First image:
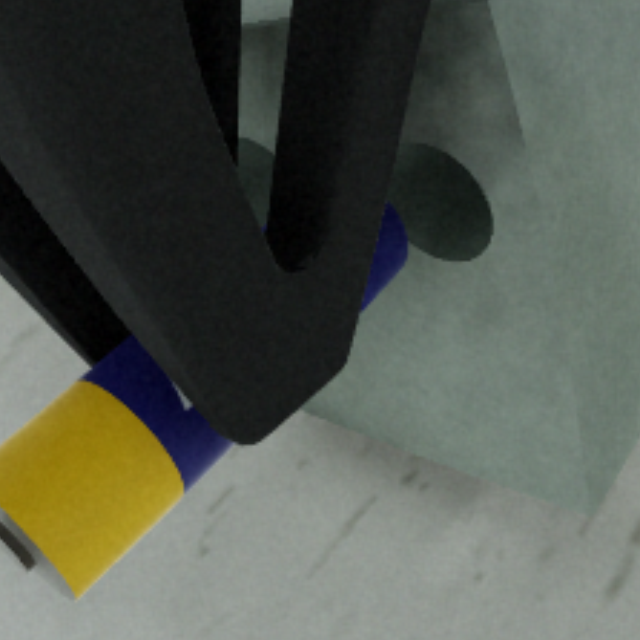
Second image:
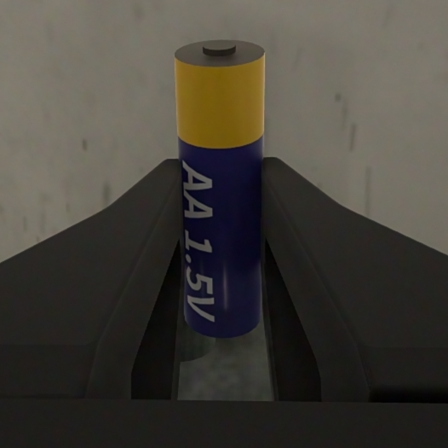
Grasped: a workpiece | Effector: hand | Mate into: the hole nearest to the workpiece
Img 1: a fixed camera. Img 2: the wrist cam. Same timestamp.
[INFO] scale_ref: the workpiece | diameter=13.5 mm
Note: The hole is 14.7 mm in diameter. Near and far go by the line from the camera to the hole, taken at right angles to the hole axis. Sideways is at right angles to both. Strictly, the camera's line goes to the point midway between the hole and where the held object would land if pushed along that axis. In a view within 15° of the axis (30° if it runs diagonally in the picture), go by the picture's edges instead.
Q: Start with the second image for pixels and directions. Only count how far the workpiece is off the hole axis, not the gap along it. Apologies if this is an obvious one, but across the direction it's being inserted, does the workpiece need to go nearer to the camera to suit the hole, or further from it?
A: nearer
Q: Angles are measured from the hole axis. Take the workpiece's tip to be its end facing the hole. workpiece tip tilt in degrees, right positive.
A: 5
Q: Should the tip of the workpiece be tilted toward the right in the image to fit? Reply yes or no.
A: no
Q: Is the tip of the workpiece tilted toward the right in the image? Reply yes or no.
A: yes
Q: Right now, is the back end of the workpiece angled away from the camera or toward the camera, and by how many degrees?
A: Toward the camera, 3 degrees
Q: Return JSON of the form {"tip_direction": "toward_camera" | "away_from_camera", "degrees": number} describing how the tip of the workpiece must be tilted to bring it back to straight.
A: {"tip_direction": "toward_camera", "degrees": 3}
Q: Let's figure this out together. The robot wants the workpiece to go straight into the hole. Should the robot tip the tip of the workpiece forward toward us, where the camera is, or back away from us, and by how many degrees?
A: Forward toward us, 3 degrees.
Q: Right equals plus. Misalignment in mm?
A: 8 mm
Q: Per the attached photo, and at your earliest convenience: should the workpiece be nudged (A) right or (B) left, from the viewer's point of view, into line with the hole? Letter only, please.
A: B
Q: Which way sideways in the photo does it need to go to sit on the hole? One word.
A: left
